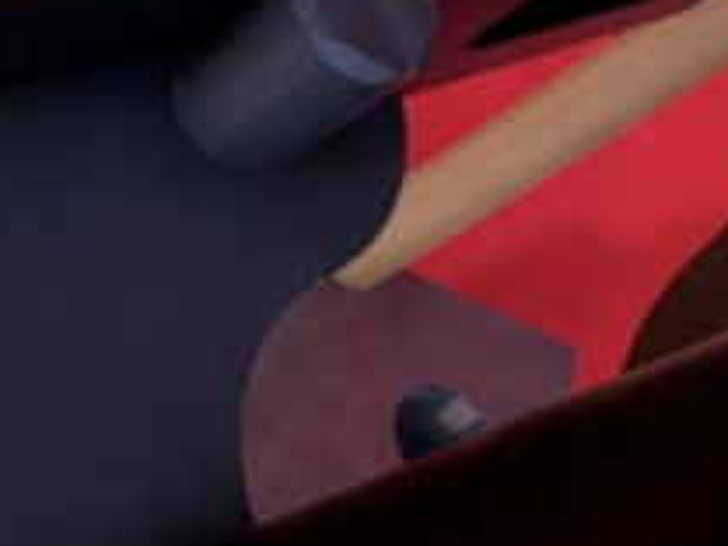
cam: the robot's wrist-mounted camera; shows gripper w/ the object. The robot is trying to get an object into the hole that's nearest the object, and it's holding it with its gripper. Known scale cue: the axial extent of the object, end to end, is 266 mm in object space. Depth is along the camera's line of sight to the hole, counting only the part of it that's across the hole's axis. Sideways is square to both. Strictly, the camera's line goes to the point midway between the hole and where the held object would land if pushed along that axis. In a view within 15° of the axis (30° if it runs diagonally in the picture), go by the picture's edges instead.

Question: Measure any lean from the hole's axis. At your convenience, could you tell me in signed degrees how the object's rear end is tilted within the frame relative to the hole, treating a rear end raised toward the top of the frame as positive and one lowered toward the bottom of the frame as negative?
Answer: -5°
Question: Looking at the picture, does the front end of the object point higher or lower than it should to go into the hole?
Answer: higher
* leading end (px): [350, 256]
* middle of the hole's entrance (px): [441, 437]
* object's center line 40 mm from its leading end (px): [612, 88]
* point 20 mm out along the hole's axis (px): [562, 353]
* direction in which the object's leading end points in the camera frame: [-0.57, 0.46, 0.68]
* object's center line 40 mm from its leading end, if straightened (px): [594, 53]
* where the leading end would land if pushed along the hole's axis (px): [336, 267]
